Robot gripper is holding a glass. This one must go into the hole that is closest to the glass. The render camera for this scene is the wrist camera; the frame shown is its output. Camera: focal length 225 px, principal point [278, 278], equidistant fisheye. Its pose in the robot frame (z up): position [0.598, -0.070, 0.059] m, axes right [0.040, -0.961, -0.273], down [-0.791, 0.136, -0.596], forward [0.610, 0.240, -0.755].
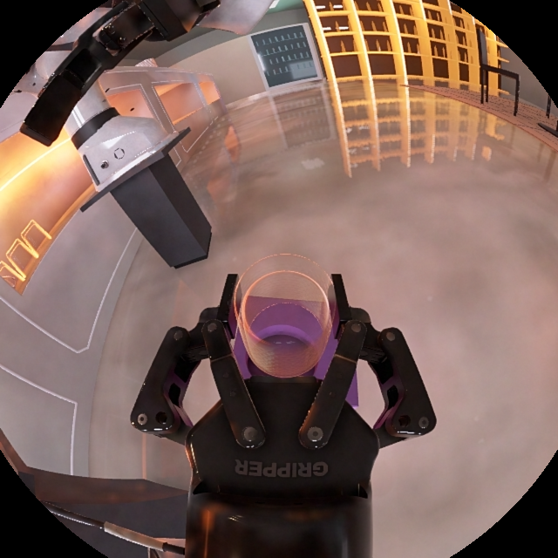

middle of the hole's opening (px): [282, 355]
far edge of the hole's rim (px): [285, 325]
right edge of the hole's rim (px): [318, 358]
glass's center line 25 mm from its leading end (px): [285, 329]
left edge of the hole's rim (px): [245, 351]
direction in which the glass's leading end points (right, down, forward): [0.03, 0.51, 0.86]
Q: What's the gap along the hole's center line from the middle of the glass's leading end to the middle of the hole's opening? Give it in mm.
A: Can't tell exactly from this far: roughly 20 to 46 mm. A closer look would settle it.
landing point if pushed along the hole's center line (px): [283, 352]
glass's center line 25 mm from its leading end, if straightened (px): [287, 324]
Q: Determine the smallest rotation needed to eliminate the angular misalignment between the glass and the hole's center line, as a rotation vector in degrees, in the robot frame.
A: [3, 12, 4]
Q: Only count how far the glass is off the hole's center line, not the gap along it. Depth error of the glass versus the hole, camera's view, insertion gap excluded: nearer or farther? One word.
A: farther
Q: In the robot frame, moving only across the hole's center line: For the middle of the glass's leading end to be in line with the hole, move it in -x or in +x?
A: -x
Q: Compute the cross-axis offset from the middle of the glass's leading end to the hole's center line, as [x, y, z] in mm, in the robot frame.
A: [-3.7, 1.5, 0.8]
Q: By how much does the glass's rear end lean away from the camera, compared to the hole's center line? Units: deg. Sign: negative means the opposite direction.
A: -13
